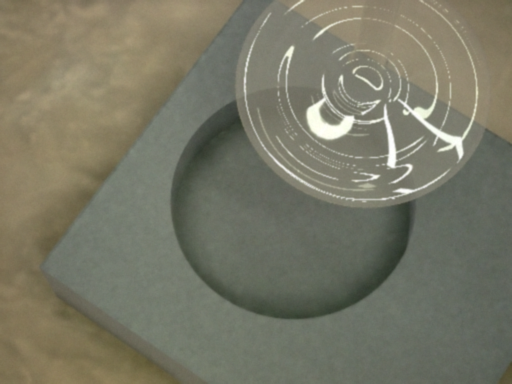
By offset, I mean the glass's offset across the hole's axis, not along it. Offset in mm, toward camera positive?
-24.4 mm
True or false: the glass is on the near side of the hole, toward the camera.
False
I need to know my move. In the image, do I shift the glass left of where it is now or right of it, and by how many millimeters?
Left of it, 15.8 mm
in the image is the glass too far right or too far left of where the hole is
too far right
